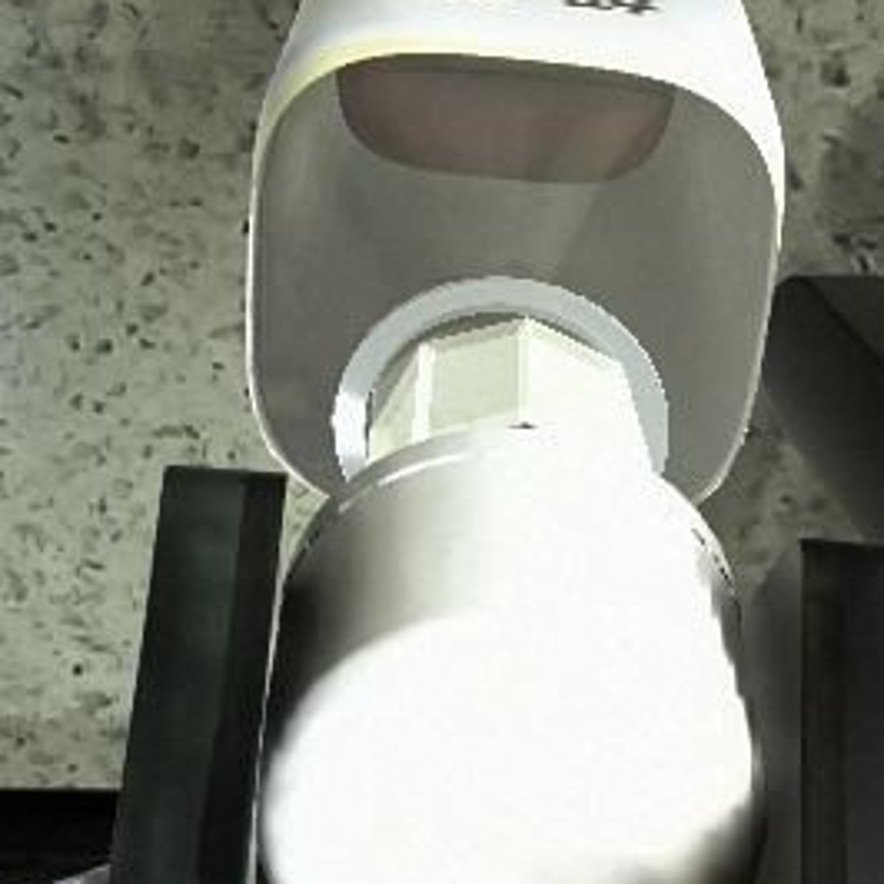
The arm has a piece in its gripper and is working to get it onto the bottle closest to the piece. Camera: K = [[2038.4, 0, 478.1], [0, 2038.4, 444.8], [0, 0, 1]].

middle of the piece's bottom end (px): (510,624)
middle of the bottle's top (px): (511,544)
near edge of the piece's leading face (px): (507,419)
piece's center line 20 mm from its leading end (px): (511,811)
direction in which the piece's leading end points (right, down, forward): [0.01, -0.48, 0.88]
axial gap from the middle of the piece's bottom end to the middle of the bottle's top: 35.2 mm
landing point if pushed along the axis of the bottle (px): (507,394)

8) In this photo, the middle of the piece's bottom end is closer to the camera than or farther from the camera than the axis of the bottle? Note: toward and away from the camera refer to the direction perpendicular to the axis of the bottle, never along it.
closer
